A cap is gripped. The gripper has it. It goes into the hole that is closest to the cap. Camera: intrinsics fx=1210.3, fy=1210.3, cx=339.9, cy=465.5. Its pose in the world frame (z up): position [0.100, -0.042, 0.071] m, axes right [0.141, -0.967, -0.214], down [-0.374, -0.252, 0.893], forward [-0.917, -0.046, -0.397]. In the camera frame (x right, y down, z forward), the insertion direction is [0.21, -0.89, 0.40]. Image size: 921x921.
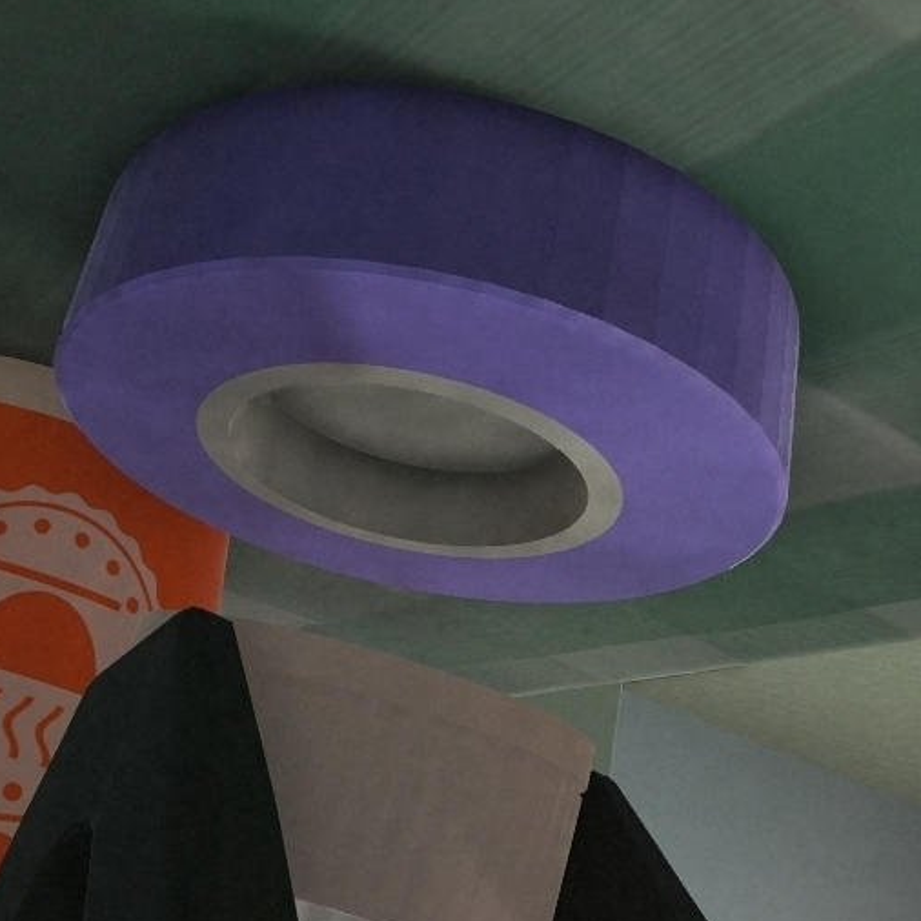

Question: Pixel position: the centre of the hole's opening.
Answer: (404, 474)

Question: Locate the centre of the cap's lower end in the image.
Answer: (362, 689)

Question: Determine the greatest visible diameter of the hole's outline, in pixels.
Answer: 368 px

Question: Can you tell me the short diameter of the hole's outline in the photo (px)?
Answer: 148 px

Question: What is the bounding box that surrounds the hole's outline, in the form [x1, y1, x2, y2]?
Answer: [227, 381, 588, 546]

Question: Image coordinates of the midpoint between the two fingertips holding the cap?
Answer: (368, 724)

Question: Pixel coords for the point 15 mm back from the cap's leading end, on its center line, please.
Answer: (310, 876)

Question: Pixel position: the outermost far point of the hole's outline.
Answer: (391, 536)

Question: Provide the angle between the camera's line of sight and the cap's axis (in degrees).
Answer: 82°

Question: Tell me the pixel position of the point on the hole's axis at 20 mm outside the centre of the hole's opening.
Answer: (366, 652)

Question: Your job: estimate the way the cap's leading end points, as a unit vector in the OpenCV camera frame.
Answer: [0.27, -0.91, 0.31]

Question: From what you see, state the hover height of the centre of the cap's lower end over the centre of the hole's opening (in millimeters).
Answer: 28.7 mm

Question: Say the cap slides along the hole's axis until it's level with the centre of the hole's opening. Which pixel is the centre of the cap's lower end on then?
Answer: (427, 384)

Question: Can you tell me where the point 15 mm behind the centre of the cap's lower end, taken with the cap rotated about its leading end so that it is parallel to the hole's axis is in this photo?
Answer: (321, 879)

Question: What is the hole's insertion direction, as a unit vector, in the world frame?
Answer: [0.00, 0.00, -1.00]

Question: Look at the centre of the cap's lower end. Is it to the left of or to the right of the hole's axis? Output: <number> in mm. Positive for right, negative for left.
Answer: 0.4

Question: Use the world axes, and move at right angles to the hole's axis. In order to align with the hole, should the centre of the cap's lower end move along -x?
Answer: Yes

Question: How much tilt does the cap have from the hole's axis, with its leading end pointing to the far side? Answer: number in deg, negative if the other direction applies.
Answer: -5

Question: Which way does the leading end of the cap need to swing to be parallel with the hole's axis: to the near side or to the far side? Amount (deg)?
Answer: Far side, 5°

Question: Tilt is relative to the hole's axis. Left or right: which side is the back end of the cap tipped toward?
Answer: Left

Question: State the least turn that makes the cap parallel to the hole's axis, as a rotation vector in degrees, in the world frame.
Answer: [3, 5, 0]

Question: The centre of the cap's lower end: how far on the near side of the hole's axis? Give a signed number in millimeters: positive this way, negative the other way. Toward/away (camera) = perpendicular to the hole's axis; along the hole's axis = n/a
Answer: 20.8

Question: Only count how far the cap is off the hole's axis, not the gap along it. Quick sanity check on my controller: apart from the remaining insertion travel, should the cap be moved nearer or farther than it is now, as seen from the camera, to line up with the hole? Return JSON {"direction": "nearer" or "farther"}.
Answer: {"direction": "farther"}
